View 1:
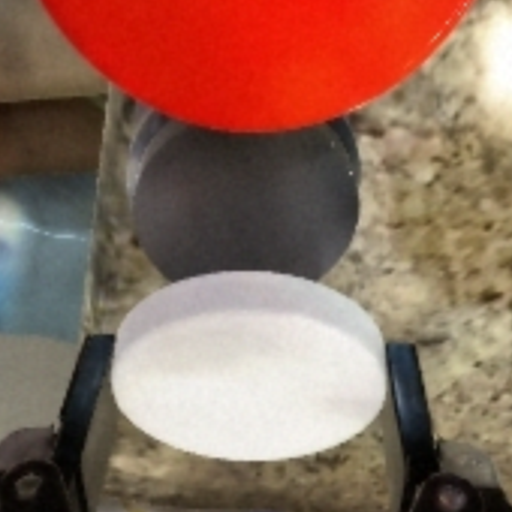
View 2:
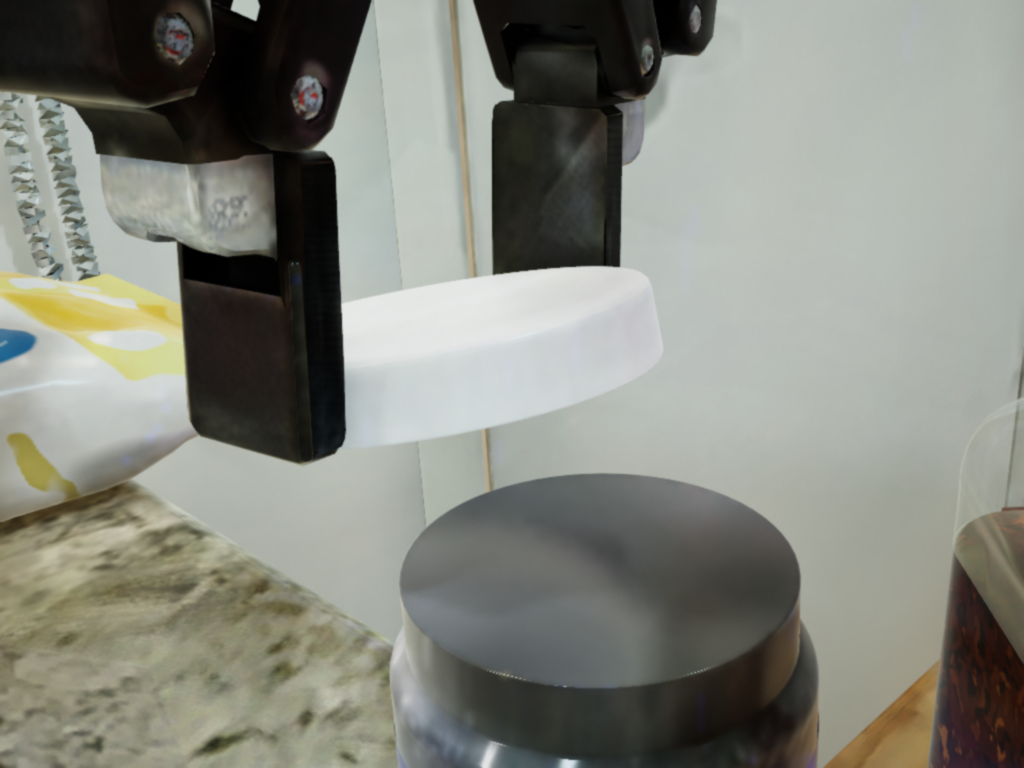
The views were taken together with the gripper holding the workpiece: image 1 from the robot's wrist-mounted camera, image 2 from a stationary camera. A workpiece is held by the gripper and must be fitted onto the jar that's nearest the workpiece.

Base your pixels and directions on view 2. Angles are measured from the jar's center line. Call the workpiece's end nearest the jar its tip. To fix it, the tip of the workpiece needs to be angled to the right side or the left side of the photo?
It needs to be angled to the left side.
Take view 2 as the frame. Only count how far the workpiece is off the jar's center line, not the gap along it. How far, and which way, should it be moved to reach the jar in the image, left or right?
20.7 mm right
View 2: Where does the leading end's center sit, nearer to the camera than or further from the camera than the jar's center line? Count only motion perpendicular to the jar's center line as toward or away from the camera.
further
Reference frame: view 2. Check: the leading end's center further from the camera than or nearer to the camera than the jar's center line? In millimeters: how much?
15.3 mm further
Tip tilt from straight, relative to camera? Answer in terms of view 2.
11° toward the camera.
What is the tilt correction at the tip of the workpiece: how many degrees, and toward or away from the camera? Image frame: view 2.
11° away from the camera
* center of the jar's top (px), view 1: (247, 217)
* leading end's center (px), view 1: (250, 356)
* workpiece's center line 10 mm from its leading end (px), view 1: (248, 392)
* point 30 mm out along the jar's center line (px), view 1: (255, 293)
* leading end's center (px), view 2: (446, 384)
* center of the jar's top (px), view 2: (596, 562)
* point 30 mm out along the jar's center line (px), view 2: (590, 374)
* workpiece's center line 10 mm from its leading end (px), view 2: (433, 319)
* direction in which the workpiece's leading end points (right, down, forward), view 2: [0.17, 0.96, 0.21]
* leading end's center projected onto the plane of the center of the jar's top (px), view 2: (457, 519)
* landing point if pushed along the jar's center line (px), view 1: (245, 295)
